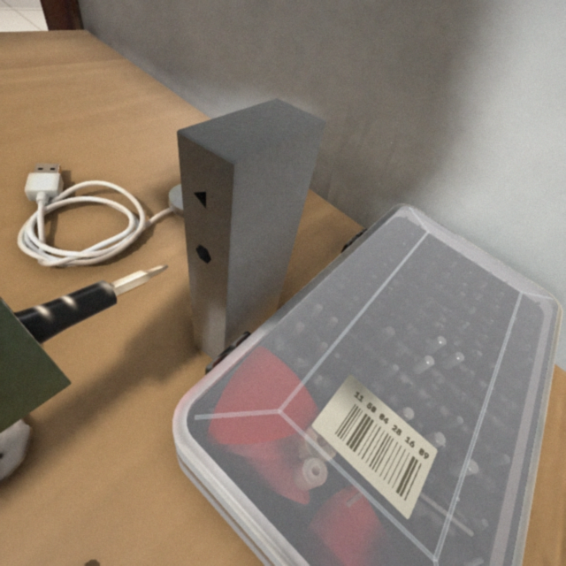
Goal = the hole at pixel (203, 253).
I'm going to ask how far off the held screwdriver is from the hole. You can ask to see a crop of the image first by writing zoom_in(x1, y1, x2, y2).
zoom_in(50, 200, 240, 390)
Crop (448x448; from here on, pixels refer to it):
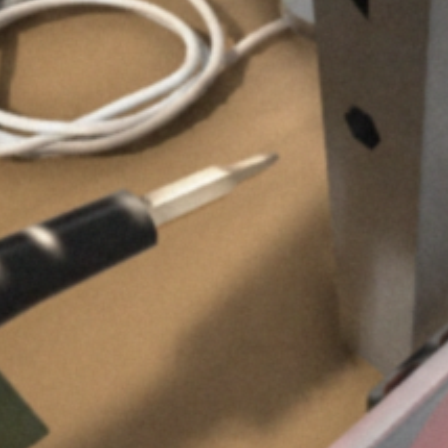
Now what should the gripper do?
Tilt the held screwdriver's back end 7° down in the image and 9° away from the camera, pivoting on its leading end. Move the held screwdriver 0.28 cm down in the image and 0.68 cm towards the camera. Then slide it straight in.
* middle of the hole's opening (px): (362, 127)
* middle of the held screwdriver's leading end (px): (276, 156)
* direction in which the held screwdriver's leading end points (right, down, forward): [0.54, -0.41, 0.73]
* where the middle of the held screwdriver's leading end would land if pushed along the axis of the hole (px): (328, 123)
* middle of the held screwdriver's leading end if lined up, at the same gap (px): (309, 162)
